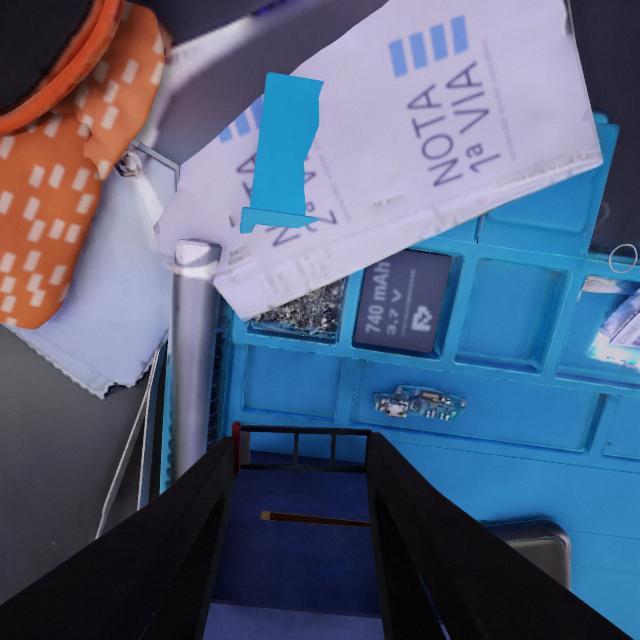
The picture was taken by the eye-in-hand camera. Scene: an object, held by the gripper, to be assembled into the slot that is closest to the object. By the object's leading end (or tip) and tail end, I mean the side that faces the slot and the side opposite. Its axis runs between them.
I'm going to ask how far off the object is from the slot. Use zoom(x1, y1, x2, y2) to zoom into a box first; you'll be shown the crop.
zoom(70, 250, 460, 640)
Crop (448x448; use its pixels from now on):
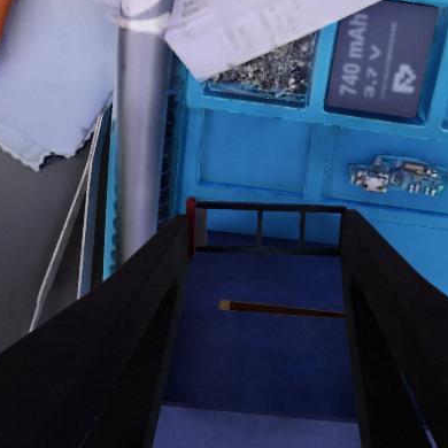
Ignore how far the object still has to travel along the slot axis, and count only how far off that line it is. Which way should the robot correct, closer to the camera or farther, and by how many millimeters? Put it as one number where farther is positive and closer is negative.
+11.9 mm
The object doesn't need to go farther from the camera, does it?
Yes, it does.
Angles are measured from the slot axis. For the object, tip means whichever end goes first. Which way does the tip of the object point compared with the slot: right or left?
Right
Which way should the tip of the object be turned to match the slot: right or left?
Left
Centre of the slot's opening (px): (298, 312)
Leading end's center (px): (264, 258)
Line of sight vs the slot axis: 49°
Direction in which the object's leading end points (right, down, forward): [-0.05, 0.98, 0.20]
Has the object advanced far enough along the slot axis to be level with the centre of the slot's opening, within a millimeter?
No
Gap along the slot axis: 24.7 mm
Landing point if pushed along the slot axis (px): (253, 336)
